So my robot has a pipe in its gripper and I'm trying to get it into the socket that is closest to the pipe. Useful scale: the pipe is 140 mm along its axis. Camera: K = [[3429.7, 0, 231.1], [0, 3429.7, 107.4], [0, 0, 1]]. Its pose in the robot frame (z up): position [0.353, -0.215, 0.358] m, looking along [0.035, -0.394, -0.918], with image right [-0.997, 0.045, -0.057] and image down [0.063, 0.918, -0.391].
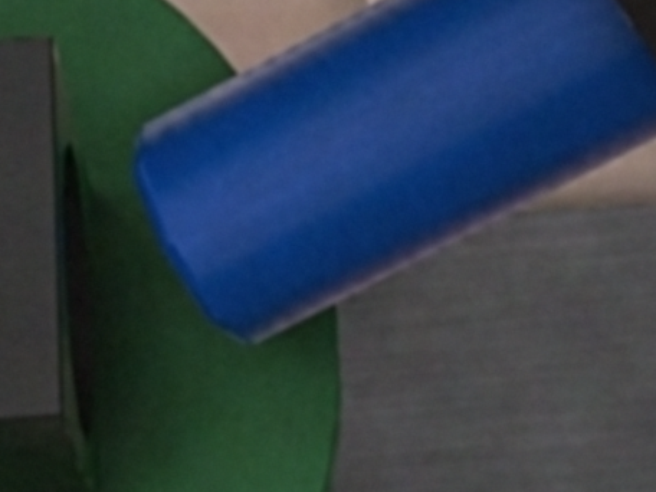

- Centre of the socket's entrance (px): (76, 292)
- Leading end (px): (185, 241)
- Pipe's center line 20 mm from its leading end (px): (366, 147)
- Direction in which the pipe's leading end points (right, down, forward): [-0.87, 0.46, 0.19]
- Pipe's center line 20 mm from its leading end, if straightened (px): (391, 227)
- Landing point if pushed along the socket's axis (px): (72, 248)
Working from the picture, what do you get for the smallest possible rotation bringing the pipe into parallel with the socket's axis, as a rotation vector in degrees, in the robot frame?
[0, -17, -18]
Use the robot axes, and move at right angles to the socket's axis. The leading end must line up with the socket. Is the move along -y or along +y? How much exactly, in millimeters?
4 mm +y
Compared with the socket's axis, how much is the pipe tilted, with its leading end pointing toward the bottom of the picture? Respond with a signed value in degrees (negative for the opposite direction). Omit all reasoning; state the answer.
23
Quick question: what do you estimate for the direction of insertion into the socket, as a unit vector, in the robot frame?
[1.00, 0.00, -0.01]
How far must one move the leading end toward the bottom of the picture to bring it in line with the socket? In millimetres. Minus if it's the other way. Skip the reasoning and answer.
4
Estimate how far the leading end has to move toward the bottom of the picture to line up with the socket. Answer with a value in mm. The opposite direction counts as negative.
4
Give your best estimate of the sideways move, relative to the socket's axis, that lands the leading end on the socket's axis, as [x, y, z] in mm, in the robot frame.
[0.0, 3.5, -2.7]
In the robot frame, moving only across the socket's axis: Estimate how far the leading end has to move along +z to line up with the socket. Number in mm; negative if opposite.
-3
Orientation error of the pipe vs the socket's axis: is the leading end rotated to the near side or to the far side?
Far side
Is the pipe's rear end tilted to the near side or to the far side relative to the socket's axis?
Near side
